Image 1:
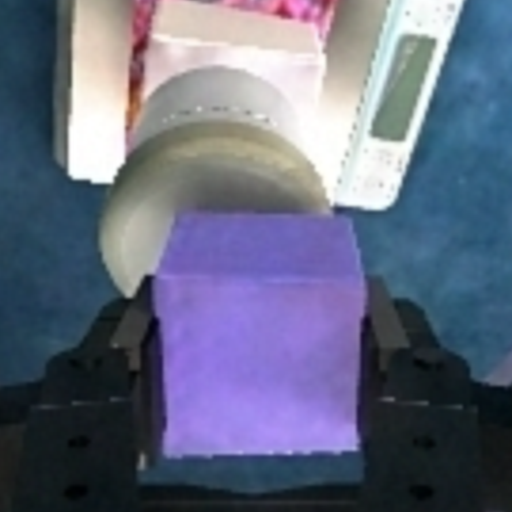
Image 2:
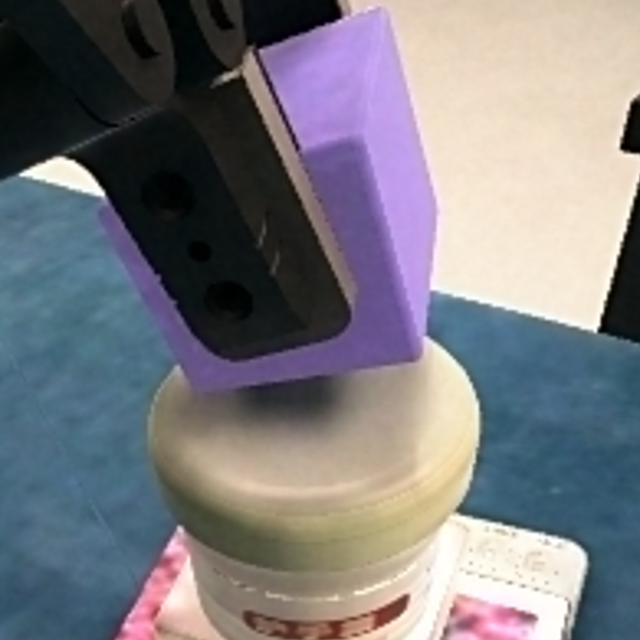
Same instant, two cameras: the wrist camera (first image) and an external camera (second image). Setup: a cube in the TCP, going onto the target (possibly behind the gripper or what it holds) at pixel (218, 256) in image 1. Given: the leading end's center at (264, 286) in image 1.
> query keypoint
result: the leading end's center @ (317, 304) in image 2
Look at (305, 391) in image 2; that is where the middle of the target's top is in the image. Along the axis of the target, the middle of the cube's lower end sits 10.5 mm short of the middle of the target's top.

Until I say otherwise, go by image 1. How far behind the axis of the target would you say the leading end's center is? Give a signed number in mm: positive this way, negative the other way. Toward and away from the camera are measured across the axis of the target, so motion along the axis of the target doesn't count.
0.6

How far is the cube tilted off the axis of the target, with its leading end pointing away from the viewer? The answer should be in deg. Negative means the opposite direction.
15

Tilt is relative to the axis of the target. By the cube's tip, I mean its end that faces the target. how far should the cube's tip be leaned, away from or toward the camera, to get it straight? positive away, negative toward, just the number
-15°

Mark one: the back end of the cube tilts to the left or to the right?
left

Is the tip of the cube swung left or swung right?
It's swung right.

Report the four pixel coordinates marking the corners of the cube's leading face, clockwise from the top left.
(173, 210), (352, 209), (348, 356), (183, 358)

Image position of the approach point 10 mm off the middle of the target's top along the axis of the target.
(218, 284)

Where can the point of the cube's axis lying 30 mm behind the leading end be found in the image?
(262, 358)

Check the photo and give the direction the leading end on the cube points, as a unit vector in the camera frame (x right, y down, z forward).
[-0.02, -0.38, 0.92]

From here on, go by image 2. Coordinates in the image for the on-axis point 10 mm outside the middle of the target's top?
(304, 343)

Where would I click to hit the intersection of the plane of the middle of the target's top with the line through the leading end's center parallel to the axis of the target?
(318, 355)

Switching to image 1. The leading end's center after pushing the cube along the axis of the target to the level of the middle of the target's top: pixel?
(262, 256)
